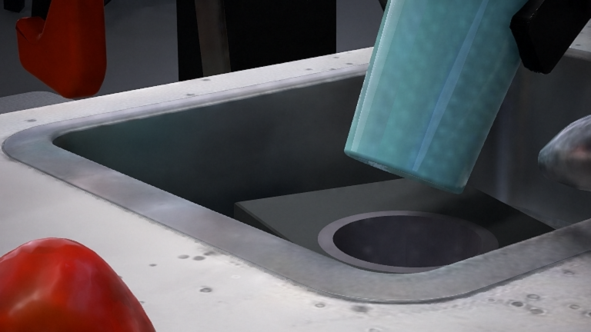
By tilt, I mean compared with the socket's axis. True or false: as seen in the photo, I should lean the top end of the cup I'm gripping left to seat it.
True

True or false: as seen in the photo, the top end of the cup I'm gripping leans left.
False

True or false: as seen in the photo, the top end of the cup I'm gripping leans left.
False

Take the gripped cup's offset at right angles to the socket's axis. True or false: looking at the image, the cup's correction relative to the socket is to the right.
True

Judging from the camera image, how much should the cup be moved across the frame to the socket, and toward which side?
2 mm toward the right

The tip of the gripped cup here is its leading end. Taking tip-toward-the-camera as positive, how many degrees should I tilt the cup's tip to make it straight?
-20 degrees

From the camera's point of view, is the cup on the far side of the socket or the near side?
The far side

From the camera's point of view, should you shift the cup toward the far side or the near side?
The near side

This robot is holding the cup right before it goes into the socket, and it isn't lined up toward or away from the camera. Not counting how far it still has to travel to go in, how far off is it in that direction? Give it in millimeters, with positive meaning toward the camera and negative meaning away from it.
-7 mm
